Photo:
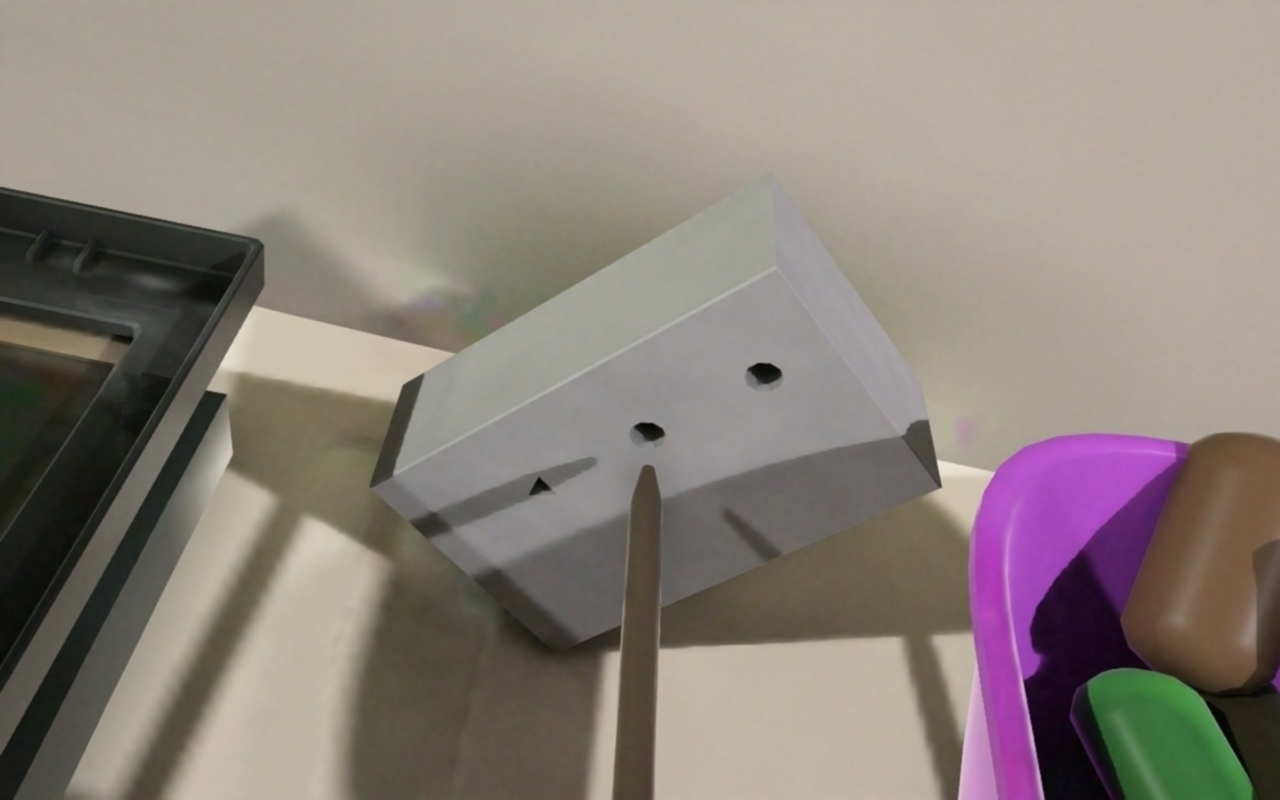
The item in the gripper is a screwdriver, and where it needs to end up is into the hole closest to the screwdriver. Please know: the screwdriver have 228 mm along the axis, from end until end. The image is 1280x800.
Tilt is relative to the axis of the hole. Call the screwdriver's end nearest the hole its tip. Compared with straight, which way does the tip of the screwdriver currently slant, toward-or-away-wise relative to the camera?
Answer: Away from the camera
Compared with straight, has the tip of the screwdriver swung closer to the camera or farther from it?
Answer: farther
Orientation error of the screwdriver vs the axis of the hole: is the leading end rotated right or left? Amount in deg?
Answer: left, 1 deg
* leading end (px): [647, 470]
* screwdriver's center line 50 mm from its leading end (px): [638, 701]
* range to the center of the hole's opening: 21.1 cm
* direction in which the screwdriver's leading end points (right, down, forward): [0.03, -0.58, 0.82]
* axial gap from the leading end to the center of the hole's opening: 0.0090 m
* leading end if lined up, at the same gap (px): [644, 470]
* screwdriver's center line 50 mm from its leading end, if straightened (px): [629, 718]
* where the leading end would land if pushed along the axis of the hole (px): [650, 435]
